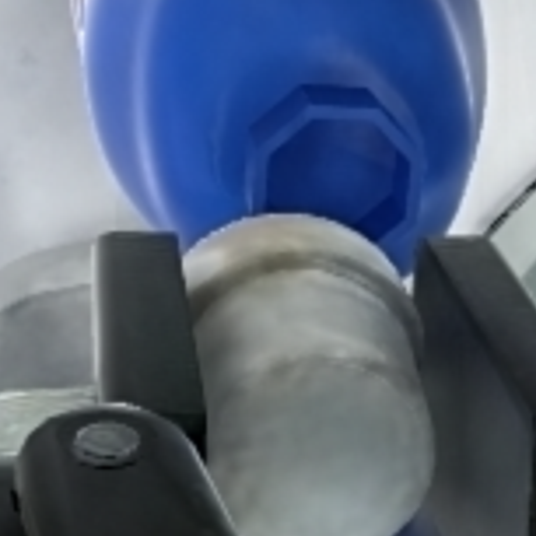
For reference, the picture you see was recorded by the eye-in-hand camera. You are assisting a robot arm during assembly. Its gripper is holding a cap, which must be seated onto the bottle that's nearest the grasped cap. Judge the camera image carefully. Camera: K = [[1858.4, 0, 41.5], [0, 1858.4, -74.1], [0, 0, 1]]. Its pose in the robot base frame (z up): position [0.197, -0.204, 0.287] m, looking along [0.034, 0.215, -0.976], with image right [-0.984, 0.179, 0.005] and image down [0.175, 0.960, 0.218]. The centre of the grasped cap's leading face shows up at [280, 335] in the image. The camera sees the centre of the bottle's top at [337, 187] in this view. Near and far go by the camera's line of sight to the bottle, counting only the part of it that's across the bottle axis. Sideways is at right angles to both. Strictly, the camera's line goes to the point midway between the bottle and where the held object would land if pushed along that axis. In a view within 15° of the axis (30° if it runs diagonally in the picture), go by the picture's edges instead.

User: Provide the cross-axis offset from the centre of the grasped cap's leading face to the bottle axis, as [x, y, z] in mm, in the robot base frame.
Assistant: [-10.7, -0.9, 0.0]

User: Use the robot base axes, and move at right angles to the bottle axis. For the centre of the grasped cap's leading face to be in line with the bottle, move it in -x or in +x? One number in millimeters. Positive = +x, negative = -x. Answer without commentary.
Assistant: -10.7

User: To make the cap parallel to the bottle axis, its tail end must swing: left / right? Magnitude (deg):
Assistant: 0°

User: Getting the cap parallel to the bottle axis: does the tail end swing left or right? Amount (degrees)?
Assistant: 0°

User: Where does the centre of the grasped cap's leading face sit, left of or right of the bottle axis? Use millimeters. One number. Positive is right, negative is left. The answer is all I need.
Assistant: -10.7

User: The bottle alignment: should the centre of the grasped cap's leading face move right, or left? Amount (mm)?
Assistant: Right, 10.7 mm

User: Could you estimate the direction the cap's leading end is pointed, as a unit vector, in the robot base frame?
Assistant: [0.01, 0.00, -1.00]
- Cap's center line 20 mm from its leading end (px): [312, 438]
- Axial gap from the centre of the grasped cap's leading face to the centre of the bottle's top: 31.4 mm
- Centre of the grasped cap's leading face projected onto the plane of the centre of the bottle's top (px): [243, 212]
